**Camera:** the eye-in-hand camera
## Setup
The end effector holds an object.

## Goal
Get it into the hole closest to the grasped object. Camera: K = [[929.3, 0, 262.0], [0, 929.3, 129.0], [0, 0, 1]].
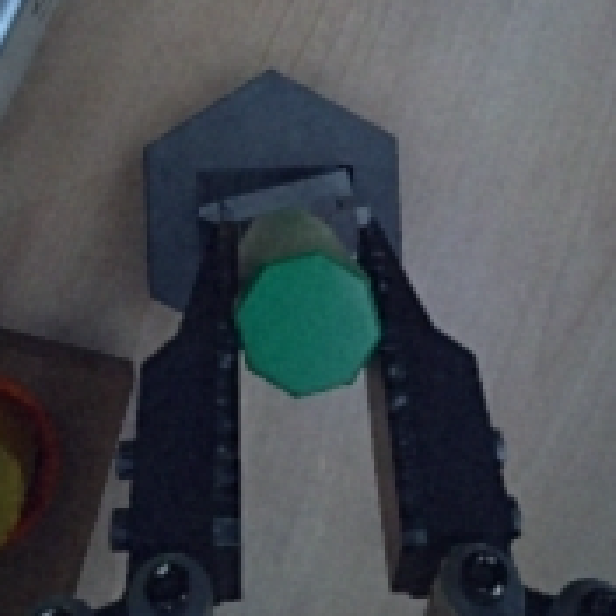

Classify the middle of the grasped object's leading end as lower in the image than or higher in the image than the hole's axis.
Lower
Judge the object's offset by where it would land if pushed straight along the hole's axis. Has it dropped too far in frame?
Yes
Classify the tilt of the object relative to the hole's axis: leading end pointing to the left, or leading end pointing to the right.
Right
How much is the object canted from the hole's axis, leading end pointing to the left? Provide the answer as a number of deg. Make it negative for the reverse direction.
-7
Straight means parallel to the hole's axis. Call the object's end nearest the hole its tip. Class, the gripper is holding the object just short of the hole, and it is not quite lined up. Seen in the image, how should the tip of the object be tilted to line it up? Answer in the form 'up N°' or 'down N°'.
down 3°
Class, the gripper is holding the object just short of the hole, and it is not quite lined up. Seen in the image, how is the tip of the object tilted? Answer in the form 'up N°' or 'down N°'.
up 3°
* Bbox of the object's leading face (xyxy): [196, 167, 368, 292]
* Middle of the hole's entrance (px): (277, 215)
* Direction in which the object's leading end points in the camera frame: [-0.02, -0.01, 1.00]
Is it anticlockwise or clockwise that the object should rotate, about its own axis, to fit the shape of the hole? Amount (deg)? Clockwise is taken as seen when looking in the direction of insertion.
12 deg clockwise
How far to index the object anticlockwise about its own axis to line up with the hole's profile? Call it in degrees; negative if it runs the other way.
-12
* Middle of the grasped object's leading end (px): (282, 230)
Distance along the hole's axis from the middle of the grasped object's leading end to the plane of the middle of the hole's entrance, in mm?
Unclear when looking along the axis: roughly 0 to 17 mm. A look from the side would settle it.
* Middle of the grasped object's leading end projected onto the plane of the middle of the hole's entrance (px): (279, 229)
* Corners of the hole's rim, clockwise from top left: (196, 170), (352, 164), (357, 259), (199, 268)
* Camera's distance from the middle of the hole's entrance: 25.2 cm
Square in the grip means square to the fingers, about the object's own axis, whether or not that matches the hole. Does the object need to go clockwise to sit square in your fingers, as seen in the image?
Yes
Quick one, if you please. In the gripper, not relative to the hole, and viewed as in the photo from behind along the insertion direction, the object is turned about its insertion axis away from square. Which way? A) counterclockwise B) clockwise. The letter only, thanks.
A
